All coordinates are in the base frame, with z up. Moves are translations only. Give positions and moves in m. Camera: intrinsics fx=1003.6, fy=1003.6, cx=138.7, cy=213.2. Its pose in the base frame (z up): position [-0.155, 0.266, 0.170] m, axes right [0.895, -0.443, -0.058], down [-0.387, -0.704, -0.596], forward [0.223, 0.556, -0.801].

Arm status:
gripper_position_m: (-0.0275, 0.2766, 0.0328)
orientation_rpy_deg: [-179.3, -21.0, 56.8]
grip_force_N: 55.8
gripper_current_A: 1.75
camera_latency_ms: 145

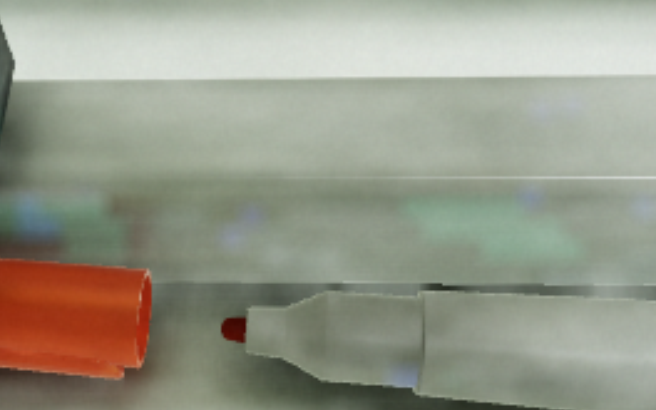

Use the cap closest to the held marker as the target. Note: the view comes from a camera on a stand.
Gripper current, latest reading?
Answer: 1.75 A
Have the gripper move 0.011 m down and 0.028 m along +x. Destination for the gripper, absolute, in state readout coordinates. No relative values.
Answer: (0.0005, 0.2766, 0.0218)
